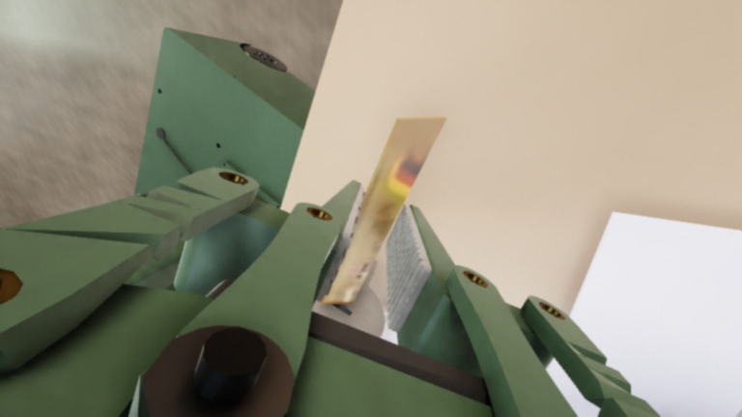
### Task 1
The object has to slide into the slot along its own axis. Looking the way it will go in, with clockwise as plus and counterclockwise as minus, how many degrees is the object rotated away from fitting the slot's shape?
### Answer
-40.8°
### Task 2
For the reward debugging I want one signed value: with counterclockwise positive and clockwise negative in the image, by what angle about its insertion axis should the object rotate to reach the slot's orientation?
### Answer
-40.8°
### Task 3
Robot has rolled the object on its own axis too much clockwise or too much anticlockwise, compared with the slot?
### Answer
anticlockwise
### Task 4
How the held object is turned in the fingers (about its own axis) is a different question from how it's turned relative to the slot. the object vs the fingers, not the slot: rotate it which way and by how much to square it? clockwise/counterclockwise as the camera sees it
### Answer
clockwise, 26.0°
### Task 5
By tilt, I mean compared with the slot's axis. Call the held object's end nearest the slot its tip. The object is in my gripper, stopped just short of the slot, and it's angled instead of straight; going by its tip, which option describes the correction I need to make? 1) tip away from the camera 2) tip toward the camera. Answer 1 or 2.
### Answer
1
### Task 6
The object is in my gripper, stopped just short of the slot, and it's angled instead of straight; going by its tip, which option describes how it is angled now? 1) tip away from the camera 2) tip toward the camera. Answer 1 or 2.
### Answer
2
